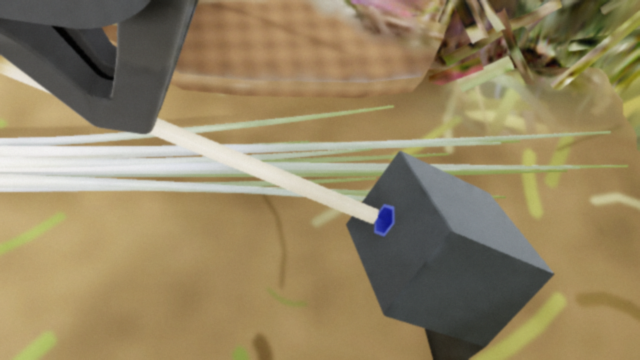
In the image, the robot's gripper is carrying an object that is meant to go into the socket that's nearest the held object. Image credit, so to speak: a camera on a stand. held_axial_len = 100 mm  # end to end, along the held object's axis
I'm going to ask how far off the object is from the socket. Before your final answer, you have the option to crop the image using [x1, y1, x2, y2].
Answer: [270, 130, 420, 280]
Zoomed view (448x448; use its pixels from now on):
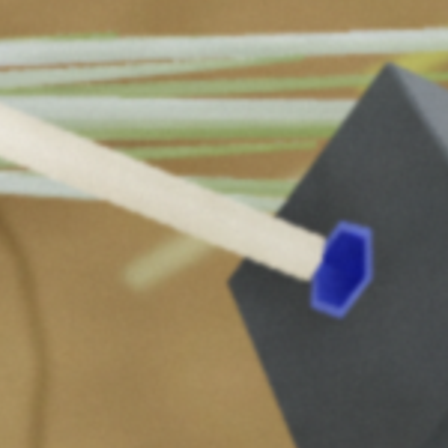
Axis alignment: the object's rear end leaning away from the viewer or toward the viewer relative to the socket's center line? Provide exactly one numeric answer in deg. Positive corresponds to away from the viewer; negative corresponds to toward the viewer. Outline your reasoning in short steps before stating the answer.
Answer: Leading end at (311, 258)
20 mm back along its center line: (120, 179)
If it were straight, that would be at (132, 186)
The difference has a component of 16.2 px away from the viewer
At about 5.01 px/mm, that's 16.2 / 5.01 = 3.2 mm
Its rear end leans asin(3.2 / 20) = 9° that way, so its leading end points toward the viewer
Answer: 9
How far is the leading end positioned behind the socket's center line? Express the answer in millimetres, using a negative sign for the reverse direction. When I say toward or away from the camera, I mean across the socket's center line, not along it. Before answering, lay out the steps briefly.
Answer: Leading end at (311, 258), socket at (341, 268)
Gap along the axis ≈ 3.5 mm
Pushed straight in, it lands at (340, 269)
Its miss has a component of 0.0 px away from the viewer
Scale that way ≈ 6.0 px/mm
Offset = 0.0 / 6.0 = 0.0 mm
Answer: 0.0
